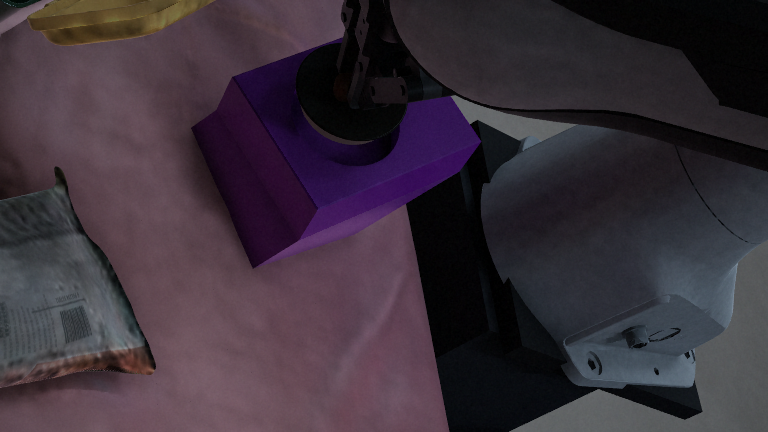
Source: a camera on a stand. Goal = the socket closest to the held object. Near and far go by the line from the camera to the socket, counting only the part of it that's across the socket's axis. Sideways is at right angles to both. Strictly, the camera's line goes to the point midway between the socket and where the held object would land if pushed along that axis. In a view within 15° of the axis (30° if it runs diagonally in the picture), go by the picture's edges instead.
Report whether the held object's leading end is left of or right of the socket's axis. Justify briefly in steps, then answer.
Leading end at (345, 104), socket at (346, 116)
Gap along the axis ≈ 12.5 mm
Pushed straight in, it lands at (338, 117)
Its miss has a component of 6.3 px left
Scale that way ≈ 1.88 px/mm
Offset = 6.3 / 1.88 = 3.4 mm
So: left
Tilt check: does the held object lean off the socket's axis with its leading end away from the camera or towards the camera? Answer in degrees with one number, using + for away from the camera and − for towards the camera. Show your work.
If it were straight, the held object would be seen about 38° from end-on
It's seen about 36° from end-on
Its tail end leans 38 - 36 = 2° towards the camera, so its leading end points away from the camera
So: 2
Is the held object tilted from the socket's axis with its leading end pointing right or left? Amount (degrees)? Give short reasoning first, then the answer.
Leading end at (345, 104)
10 mm back along its center line: (350, 94)
If it were straight, that would be at (351, 94)
The difference has a component of 1.0 px left
At about 1.93 px/mm, that's 1.0 / 1.93 = 0.5 mm
Its tail end leans asin(0.5 / 10) = 3° that way, so its leading end points right
So: 3° right
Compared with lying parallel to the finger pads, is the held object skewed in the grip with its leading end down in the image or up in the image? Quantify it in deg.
Hard to tell from this view: probably between 27° up and 10° down. I'd look again from closer, or from another side.
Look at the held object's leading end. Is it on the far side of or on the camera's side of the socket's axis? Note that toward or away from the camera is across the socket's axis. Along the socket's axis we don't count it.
camera's side
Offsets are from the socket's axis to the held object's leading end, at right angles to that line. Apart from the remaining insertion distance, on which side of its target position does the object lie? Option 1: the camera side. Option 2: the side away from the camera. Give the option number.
1
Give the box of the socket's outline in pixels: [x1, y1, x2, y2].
[291, 68, 399, 166]
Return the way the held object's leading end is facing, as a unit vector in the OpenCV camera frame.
[-0.27, 0.48, 0.84]
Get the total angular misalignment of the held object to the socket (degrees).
4
